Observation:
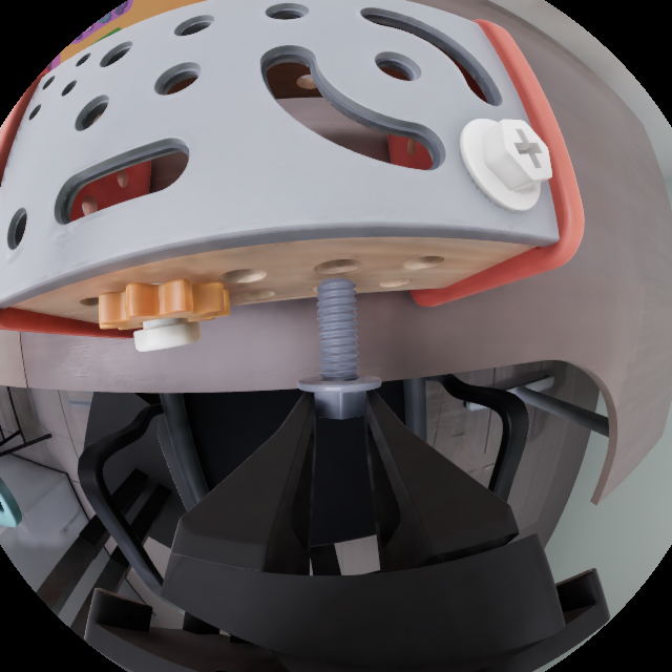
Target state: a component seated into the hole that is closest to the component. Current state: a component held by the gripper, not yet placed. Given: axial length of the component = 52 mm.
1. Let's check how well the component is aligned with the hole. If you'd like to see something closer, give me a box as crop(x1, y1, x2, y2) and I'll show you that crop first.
crop(230, 240, 440, 450)
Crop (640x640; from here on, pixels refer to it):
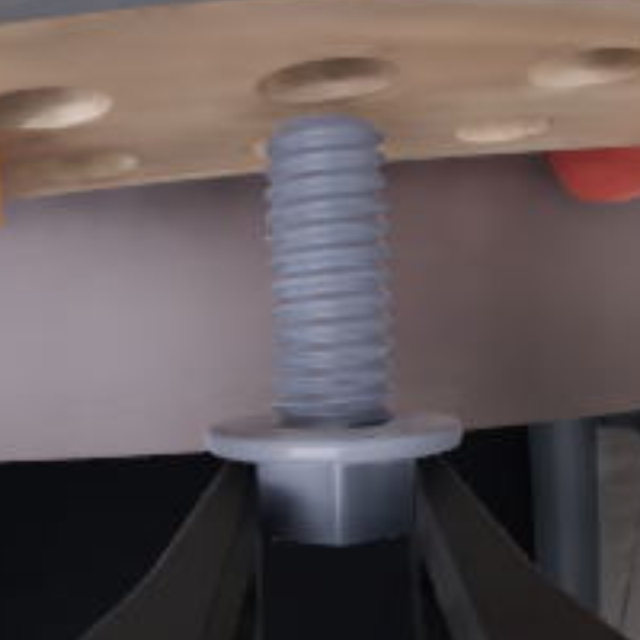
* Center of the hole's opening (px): (328,80)
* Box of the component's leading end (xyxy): [272, 112, 382, 138]
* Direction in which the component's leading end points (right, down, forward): [-0.03, -1.00, 0.05]
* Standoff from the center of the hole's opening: 3.3 mm
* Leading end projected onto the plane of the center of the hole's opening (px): (324,102)
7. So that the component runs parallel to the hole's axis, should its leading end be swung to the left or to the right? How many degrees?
Left, 5°
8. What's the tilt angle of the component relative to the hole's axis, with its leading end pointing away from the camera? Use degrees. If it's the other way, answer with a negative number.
0
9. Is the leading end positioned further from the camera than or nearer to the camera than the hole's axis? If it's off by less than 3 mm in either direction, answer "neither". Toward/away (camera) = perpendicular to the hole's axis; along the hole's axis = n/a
Further
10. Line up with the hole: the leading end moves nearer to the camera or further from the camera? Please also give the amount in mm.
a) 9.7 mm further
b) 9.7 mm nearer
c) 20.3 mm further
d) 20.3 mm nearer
b
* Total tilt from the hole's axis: 5°
